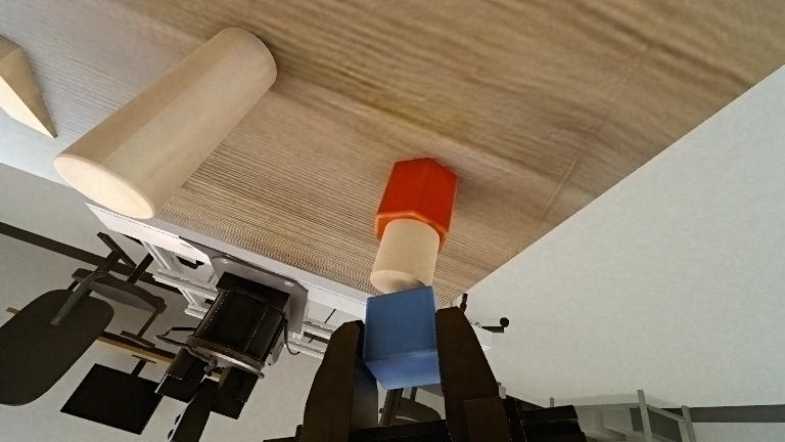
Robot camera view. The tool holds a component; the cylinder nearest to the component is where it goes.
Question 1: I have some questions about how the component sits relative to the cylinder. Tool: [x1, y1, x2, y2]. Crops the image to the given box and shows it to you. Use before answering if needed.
[360, 260, 510, 410]
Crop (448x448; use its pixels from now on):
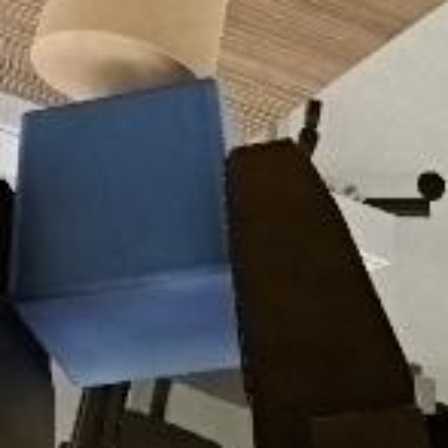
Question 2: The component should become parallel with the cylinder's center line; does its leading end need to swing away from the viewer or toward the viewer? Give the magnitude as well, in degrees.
Toward, 15 deg
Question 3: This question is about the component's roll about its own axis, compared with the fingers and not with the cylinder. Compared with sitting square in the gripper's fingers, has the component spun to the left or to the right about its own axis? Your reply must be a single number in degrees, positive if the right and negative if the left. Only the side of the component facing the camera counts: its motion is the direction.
1
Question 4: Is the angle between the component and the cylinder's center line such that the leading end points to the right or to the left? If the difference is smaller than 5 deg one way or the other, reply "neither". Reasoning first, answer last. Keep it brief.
Leading end at [140, 145]
20 mm back along its center line: [145, 270]
If it were straight, that would be at [109, 278]
The difference has a component of 32.2 px to the right
At about 7.24 px/mm, that's 32.2 / 7.24 = 4.4 mm
Its tail end leans asin(4.4 / 20) = 13° that way, so its leading end points to the left
=> Left
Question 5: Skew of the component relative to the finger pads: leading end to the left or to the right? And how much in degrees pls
0 deg
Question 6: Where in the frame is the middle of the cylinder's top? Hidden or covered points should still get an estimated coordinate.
[117, 80]
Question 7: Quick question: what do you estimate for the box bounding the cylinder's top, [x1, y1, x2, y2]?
[29, 33, 209, 122]
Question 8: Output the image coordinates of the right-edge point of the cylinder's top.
[208, 104]
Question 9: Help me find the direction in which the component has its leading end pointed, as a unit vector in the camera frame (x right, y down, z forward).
[0.00, -0.65, 0.76]
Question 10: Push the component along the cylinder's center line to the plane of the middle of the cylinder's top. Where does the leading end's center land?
[152, 96]
